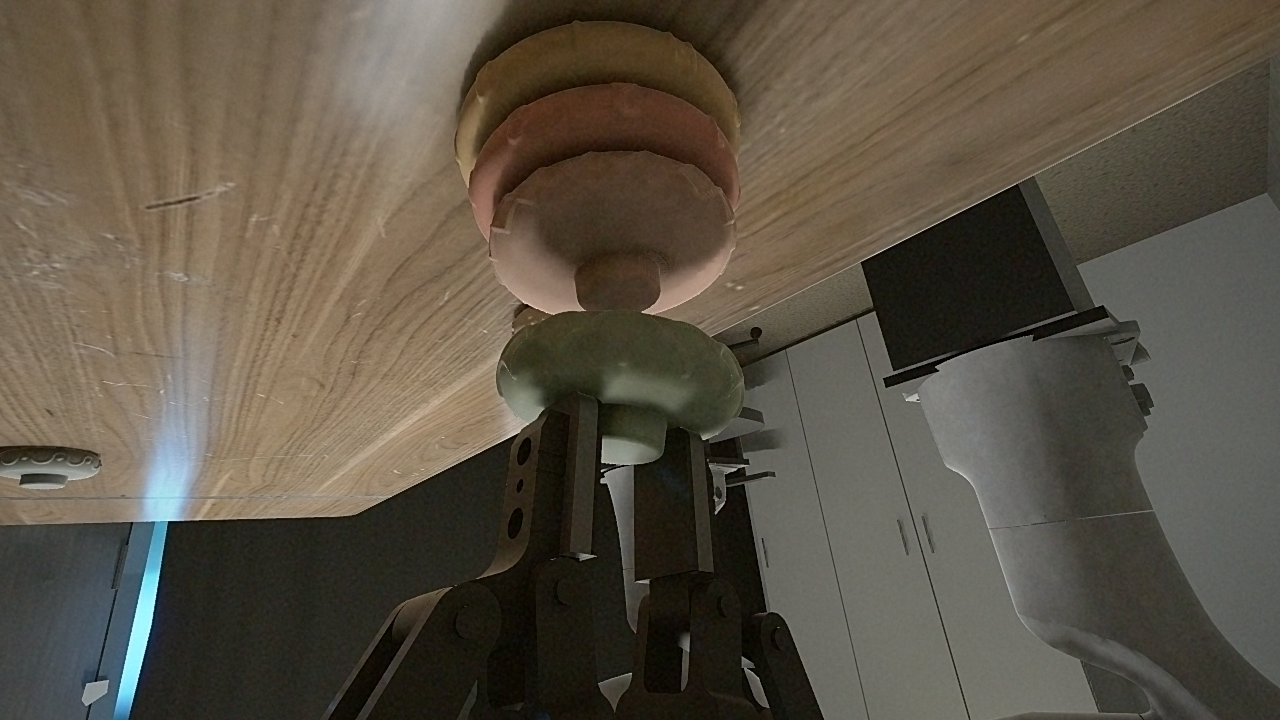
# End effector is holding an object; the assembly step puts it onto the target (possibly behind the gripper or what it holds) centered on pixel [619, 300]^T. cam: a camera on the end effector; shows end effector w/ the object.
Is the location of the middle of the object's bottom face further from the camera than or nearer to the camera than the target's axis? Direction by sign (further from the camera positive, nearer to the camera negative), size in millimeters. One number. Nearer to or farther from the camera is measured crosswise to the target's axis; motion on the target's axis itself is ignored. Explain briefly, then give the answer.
Leading end at (623, 362), target at (619, 300)
Gap along the axis ≈ 21.6 mm
Pushed straight on, it lands at (616, 295)
Its miss has a component of 5.3 px nearer to the camera
Scale that way ≈ 1.57 px/mm
Offset = 5.3 / 1.57 = 3.4 mm
So: -3.4
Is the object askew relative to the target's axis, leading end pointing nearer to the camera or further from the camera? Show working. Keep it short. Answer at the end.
If it were straight, the object would be seen about 69° from end-on
It's seen about 64° from end-on
Its back end leans 69 - 64 = 5° nearer to the camera, so its leading end points further from the camera
So: further
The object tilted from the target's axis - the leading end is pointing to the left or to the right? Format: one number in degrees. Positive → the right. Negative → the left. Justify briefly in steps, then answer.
Leading end at (623, 362)
20 mm back along its center line: (617, 429)
If it were straight, that would be at (630, 431)
The difference has a component of 13.2 px to the left
At about 3.72 px/mm, that's 13.2 / 3.72 = 3.5 mm
Its back end leans asin(3.5 / 20) = 10° that way, so its leading end points to the right
So: 10
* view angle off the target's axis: 62°
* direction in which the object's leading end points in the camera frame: [0.07, -0.90, 0.44]
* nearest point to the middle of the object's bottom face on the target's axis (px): (626, 366)
